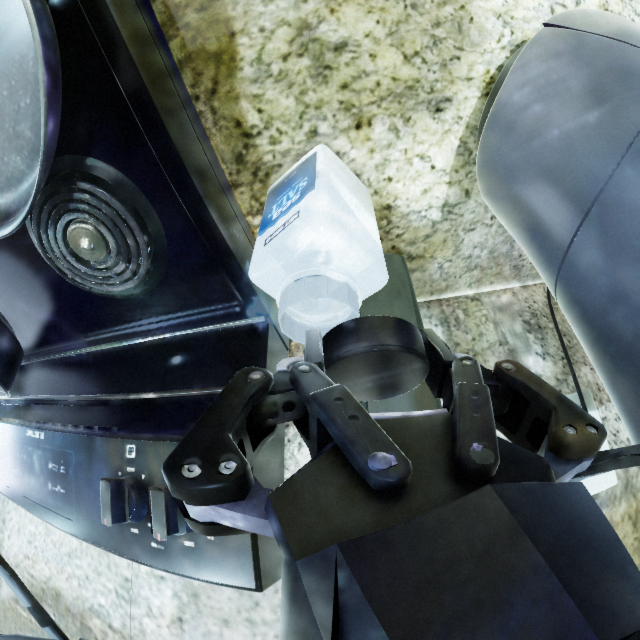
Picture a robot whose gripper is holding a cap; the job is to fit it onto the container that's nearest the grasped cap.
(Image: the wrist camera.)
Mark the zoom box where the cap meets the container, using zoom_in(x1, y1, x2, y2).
zoom_in(240, 160, 510, 430)
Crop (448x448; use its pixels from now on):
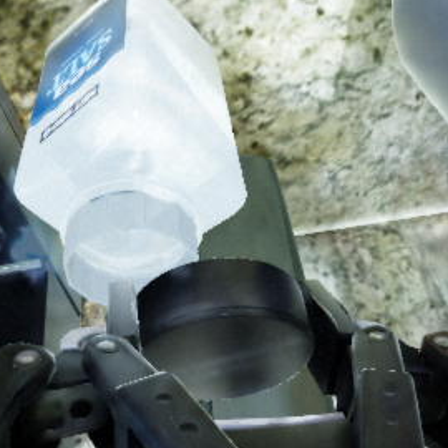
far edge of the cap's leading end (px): (214,352)
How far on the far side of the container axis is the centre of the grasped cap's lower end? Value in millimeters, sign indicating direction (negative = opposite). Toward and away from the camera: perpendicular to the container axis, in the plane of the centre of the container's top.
-9.8
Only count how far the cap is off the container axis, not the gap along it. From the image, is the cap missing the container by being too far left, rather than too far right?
No
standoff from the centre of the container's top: 25.5 mm
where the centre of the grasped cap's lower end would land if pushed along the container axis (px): (209,249)
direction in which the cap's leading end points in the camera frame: [-0.01, -0.79, 0.61]
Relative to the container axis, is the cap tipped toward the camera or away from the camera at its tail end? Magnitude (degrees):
0°
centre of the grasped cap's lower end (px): (217,311)
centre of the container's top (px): (131,271)
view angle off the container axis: 52°
